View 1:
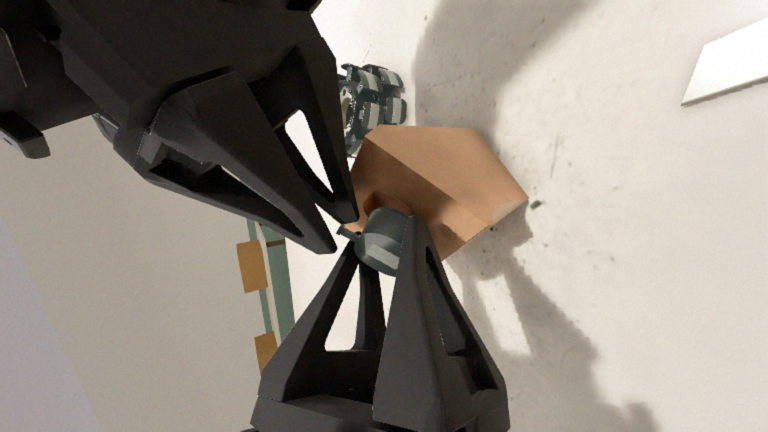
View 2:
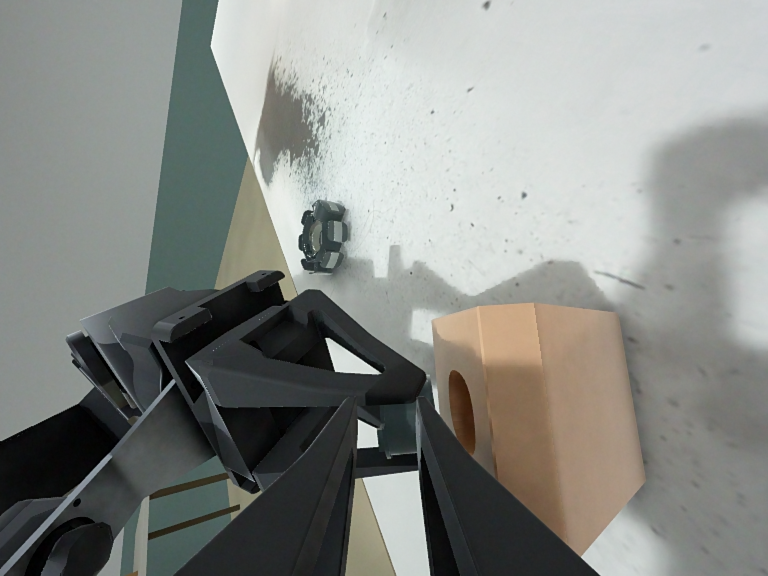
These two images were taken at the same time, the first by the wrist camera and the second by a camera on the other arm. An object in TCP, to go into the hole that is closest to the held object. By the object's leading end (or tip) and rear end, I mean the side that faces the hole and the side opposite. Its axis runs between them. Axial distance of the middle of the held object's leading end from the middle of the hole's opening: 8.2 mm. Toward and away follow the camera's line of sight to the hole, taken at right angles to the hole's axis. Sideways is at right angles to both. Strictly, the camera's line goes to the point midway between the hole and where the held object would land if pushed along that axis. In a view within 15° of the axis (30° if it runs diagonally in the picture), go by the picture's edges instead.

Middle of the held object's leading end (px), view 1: (395, 229)
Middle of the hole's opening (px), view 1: (388, 214)
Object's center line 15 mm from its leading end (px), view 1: (387, 249)
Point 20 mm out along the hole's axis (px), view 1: (373, 236)
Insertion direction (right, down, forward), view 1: [0.43, -0.59, 0.68]
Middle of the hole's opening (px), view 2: (460, 409)
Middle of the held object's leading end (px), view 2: (435, 411)
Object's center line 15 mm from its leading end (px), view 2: (398, 415)
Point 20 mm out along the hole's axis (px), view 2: (408, 413)
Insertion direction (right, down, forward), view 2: [1.00, -0.06, 0.04]
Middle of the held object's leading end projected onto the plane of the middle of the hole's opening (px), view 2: (455, 409)
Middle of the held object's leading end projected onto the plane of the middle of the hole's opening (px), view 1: (400, 220)
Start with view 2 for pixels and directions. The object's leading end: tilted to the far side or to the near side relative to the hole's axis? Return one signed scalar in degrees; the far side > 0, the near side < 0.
-9
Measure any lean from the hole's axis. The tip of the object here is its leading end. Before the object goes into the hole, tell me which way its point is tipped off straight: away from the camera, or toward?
Toward
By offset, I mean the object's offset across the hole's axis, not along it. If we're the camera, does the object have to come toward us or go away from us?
toward us
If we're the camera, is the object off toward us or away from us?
away from us
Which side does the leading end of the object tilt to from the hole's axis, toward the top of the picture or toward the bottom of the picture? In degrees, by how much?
Up, 1°
